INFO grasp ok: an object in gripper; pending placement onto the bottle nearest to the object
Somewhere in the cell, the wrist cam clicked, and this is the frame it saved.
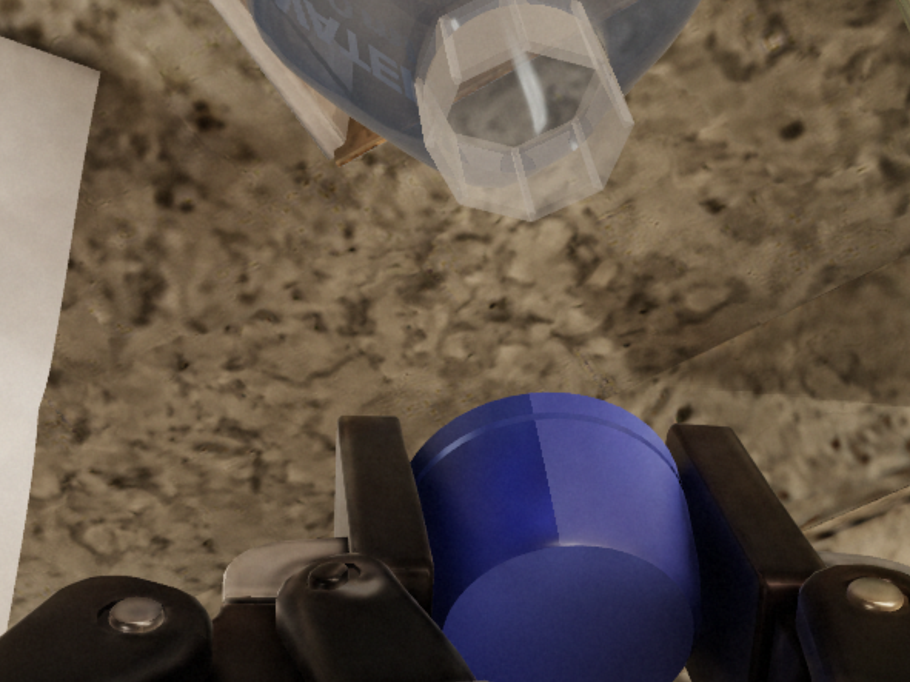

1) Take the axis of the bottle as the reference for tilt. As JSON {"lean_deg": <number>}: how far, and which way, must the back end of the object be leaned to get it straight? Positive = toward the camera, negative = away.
{"lean_deg": -4}
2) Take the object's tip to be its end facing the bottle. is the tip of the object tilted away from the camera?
yes
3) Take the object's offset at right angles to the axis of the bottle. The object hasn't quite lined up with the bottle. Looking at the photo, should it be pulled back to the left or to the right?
It should be pulled back to the right.
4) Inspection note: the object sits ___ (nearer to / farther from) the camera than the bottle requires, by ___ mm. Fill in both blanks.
Farther from, 22 mm
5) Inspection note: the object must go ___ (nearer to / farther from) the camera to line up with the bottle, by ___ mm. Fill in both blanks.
Nearer to, 22 mm
